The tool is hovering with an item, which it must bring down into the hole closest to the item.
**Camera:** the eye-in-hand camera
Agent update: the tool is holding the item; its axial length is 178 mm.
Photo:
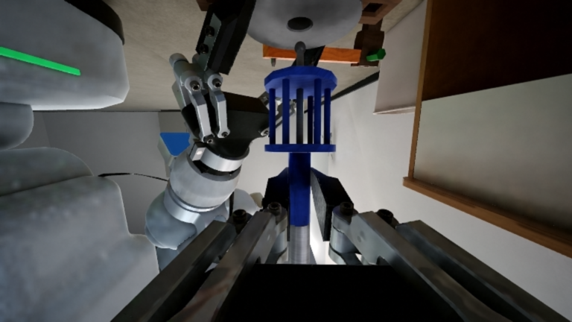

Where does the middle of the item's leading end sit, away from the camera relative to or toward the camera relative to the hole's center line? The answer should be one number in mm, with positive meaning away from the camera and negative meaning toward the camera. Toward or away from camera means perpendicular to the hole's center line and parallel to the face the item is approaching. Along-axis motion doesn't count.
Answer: -1.6

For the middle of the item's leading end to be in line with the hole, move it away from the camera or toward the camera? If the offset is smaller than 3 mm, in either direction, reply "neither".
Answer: neither

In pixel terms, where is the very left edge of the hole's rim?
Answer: [286, 25]

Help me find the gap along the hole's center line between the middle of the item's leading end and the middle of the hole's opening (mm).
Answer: 11.4 mm

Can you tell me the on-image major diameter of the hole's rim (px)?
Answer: 25 px

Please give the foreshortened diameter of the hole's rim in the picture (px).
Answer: 14 px

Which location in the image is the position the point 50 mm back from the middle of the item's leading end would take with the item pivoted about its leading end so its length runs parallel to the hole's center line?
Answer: [299, 116]

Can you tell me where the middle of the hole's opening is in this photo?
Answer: [299, 25]

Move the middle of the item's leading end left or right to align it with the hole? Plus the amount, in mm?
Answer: Left, 0.5 mm

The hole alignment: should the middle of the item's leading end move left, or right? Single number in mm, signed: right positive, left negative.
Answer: -0.5

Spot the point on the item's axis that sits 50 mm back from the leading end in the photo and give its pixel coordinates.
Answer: [299, 115]

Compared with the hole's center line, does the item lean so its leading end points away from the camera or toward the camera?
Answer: Away

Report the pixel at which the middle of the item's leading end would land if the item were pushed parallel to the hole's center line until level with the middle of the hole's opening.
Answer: [300, 23]

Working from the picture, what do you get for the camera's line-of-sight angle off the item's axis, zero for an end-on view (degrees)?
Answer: 59.9°

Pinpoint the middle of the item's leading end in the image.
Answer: [300, 42]

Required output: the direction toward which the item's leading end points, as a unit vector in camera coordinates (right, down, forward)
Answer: [0.00, -1.00, -0.06]

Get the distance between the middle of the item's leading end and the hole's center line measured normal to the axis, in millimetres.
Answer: 1.7 mm
